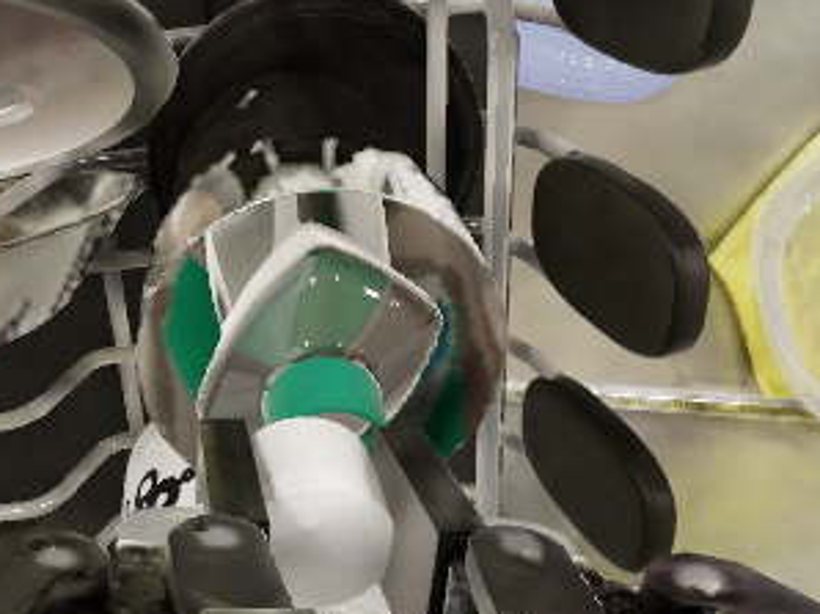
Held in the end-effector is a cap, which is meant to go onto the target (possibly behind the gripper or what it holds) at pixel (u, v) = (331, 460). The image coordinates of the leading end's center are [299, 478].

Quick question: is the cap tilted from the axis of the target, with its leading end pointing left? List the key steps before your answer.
Leading end at [299, 478]
10 mm back along its center line: [309, 517]
If it were straight, that would be at [303, 518]
The difference has a component of 5.5 px right
At about 6.65 px/mm, that's 5.5 / 6.65 = 0.8 mm
Its tail end leans asin(0.8 / 10) = 5° that way, so its leading end points left
So: yes
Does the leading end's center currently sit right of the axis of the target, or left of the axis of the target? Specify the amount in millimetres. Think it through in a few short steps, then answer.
Leading end at [299, 478], target at [331, 460]
Gap along the axis ≈ 3.4 mm
Pushed straight on, it lands at [298, 466]
Its miss has a component of 33.9 px left
Scale that way ≈ 6.24 px/mm
Offset = 33.9 / 6.24 = 5.4 mm
So: 5.4 mm left
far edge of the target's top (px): [337, 509]
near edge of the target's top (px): [324, 407]
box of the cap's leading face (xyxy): [226, 416, 372, 536]
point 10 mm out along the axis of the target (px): [337, 498]
